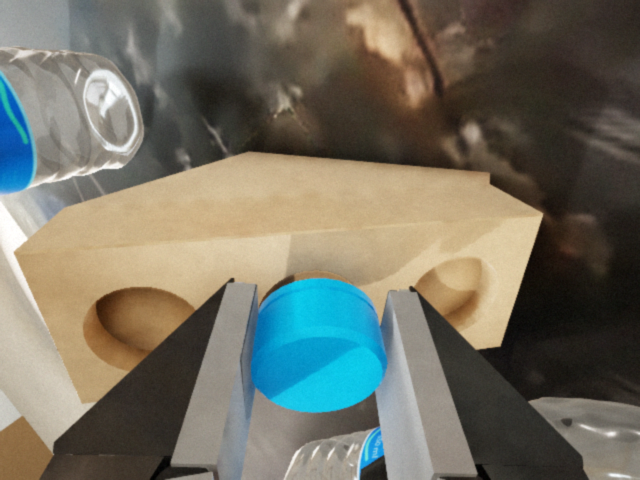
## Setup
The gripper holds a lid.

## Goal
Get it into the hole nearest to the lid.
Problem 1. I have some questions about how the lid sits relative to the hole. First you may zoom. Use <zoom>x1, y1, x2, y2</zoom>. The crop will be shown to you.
<zoom>220, 130, 480, 390</zoom>
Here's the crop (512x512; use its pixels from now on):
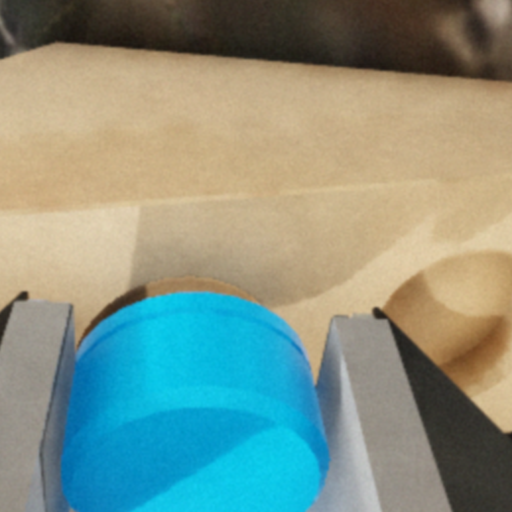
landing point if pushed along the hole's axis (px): (174, 314)
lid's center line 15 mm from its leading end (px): (196, 484)
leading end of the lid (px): (190, 379)
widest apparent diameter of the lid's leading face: 239 px
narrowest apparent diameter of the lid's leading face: 163 px
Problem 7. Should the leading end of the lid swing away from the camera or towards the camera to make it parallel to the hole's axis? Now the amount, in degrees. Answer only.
away, 6°
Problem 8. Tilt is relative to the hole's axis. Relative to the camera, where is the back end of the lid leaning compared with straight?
Away from the camera
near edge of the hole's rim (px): (156, 280)
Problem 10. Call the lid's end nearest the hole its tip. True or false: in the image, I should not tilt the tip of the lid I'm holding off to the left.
False
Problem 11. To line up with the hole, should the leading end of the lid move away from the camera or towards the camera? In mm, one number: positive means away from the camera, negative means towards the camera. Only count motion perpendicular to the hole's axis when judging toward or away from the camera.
8.9
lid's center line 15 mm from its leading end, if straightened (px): (214, 471)
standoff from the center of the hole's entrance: 14.0 mm
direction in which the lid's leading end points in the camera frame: [-0.05, -0.58, 0.82]
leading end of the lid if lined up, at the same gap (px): (194, 431)
